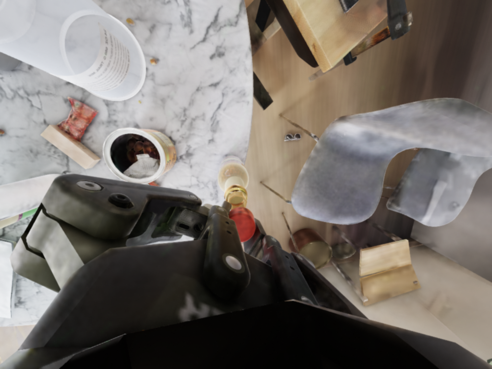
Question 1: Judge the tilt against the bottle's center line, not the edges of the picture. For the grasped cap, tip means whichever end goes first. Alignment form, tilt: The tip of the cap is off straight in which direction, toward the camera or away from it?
The tip is off straight by 7° away from the camera.
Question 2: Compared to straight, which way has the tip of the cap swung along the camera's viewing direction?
Away from the camera
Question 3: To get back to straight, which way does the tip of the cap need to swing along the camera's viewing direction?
Toward the camera
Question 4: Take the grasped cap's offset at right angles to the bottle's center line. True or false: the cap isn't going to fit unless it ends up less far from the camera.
True
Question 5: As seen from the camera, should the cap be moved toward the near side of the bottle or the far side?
near
